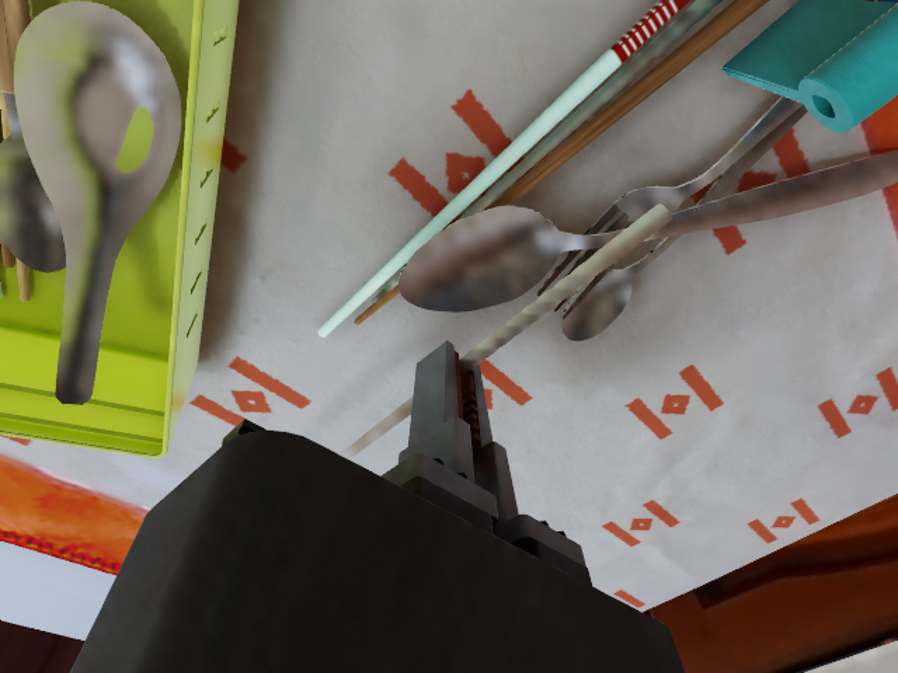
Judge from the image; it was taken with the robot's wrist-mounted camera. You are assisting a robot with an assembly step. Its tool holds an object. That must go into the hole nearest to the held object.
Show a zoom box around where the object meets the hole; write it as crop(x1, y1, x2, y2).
crop(540, 0, 880, 340)
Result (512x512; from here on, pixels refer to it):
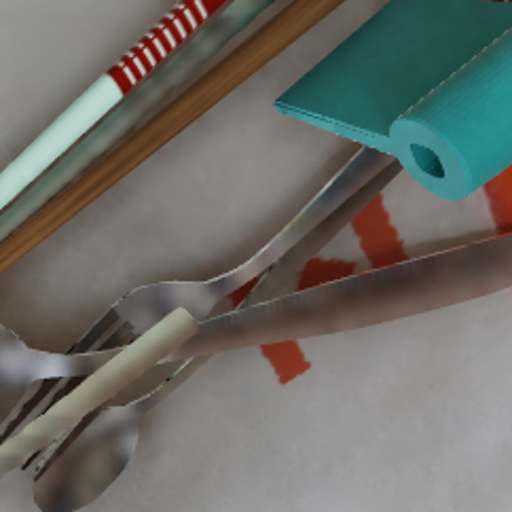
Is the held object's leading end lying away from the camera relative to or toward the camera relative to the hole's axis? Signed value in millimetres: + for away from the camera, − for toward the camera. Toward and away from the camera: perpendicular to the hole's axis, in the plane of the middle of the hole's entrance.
-7
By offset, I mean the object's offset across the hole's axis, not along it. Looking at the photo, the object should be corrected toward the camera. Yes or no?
No
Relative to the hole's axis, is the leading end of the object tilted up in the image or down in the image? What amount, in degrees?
Down, 1°
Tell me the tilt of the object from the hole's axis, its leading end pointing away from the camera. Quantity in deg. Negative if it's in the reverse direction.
0
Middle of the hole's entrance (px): (427, 160)
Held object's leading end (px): (191, 317)
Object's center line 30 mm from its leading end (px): (62, 415)
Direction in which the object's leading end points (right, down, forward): [0.72, -0.58, -0.37]
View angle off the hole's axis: 70°
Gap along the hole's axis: 45 mm
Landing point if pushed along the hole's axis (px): (427, 132)
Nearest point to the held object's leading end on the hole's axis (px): (201, 334)
